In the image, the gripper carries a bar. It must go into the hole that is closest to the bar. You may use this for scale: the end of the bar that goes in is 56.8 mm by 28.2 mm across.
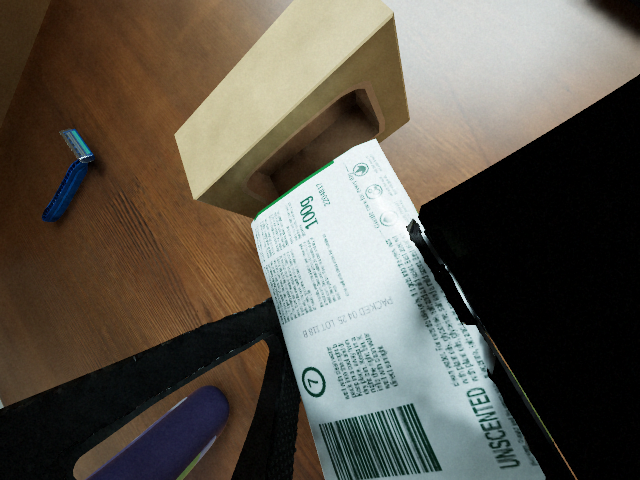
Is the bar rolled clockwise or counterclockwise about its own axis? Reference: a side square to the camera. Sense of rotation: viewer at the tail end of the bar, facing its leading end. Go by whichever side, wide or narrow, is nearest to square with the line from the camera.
counterclockwise
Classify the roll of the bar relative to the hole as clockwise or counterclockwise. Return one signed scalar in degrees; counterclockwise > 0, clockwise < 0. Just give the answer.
1
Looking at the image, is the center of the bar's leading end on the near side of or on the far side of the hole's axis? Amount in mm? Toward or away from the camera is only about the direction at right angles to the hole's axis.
near side, 2.4 mm
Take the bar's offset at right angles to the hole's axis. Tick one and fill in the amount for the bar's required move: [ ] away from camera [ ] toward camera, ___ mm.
Away from camera, 2.4 mm
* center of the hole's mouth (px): [313, 156]
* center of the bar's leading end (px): [318, 193]
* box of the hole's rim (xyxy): [246, 88, 378, 205]
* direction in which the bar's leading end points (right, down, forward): [-0.35, -0.87, 0.35]
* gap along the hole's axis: 18.1 mm
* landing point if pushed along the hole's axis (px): [299, 160]
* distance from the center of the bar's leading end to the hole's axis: 6.1 mm
